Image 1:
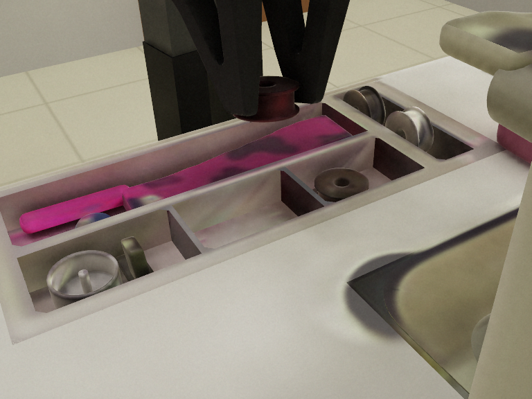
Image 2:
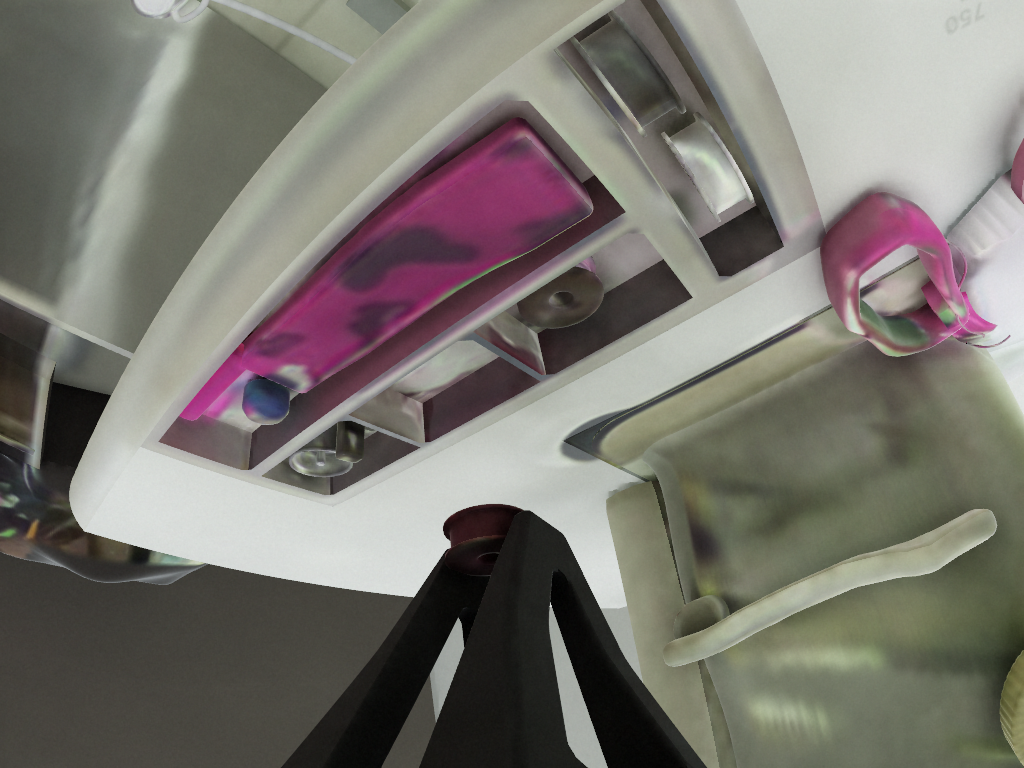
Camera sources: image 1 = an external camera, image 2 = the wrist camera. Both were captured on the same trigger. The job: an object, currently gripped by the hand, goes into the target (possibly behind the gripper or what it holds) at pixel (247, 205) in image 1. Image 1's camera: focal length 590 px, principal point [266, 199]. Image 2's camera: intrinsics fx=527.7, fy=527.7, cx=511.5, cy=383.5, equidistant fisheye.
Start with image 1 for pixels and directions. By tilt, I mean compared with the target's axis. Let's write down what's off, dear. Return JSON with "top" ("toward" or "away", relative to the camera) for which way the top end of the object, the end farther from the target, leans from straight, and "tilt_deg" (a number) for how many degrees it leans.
{"top": "away", "tilt_deg": 9.5}
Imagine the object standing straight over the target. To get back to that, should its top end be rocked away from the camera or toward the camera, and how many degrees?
Toward the camera, 9.5 degrees.
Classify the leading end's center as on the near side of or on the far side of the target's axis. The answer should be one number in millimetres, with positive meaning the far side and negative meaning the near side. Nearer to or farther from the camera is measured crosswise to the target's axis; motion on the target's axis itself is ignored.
-1.4
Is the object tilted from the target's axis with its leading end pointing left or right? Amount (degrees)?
0.5° left
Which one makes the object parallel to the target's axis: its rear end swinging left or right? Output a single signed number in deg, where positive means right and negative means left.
-0.5
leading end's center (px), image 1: [265, 111]
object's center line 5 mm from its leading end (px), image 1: [265, 95]
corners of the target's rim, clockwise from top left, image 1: [171, 205], [280, 167], [325, 206], [207, 251]
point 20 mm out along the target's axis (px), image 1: [244, 155]
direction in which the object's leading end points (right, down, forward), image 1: [0.03, 0.90, 0.43]
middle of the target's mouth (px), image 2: [442, 398]
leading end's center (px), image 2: [487, 525]
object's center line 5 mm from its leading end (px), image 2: [489, 545]
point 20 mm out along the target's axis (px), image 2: [448, 467]
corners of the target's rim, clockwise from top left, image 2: [347, 414], [466, 335], [541, 381], [425, 445]
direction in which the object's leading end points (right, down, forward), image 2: [-0.12, -0.73, 0.67]
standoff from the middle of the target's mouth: 36.1 mm
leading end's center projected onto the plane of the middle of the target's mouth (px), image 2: [470, 395]
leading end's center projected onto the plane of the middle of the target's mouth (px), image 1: [269, 207]
